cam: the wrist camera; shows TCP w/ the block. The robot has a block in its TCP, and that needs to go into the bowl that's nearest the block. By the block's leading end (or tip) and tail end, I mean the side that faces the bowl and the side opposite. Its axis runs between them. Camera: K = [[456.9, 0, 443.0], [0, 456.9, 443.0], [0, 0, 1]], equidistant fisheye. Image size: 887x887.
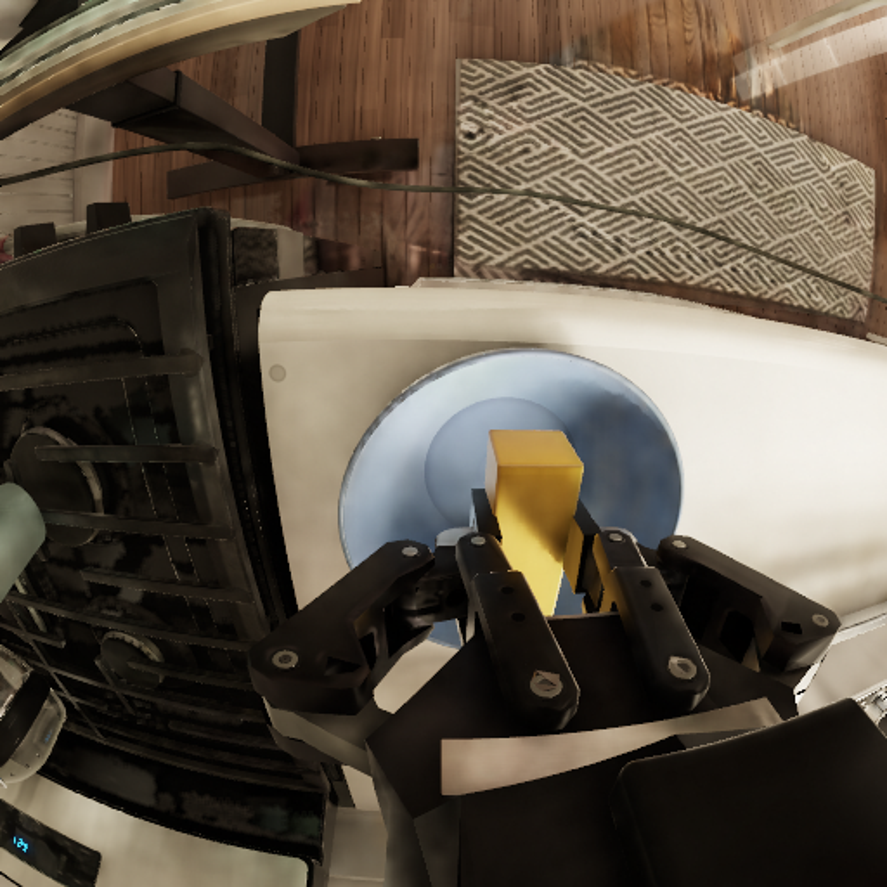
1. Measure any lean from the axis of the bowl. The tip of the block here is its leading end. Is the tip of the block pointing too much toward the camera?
Yes
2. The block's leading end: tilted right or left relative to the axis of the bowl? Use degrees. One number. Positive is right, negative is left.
0.5
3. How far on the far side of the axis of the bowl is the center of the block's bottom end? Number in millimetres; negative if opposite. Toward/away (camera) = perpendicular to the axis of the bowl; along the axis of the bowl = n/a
-22.6
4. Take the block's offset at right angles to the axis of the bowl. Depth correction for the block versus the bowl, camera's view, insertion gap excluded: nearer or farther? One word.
farther
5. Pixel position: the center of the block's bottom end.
(515, 524)
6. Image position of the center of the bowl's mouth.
(521, 532)
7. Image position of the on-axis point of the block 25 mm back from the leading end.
(526, 565)
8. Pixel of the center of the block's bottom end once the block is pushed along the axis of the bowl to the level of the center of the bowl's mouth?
(506, 493)
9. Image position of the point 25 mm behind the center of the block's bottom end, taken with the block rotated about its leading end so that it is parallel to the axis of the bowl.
(526, 563)
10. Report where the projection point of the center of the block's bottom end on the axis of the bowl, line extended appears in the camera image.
(530, 566)
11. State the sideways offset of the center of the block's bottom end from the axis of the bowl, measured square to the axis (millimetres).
22.6 mm
